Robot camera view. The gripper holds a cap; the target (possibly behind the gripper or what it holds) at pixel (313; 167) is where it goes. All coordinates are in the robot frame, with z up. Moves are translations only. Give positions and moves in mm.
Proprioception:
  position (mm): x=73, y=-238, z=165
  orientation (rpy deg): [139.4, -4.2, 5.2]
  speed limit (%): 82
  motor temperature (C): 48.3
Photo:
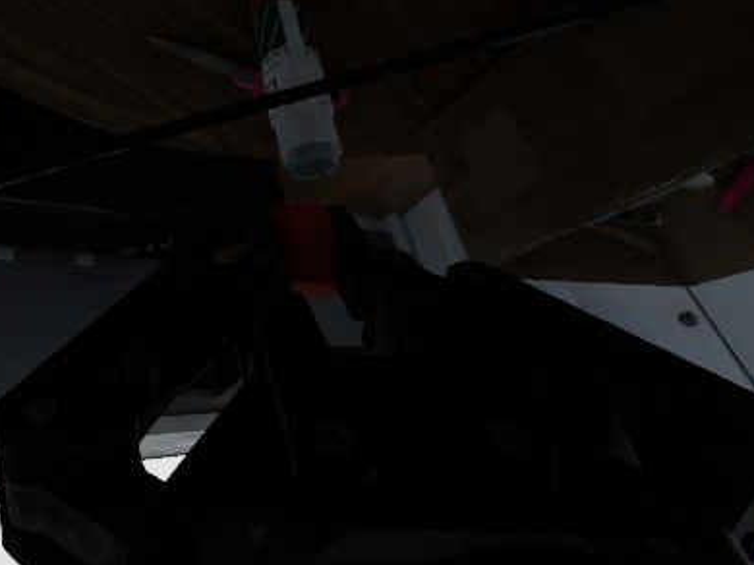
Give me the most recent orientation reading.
[139.4, -4.2, 5.2]
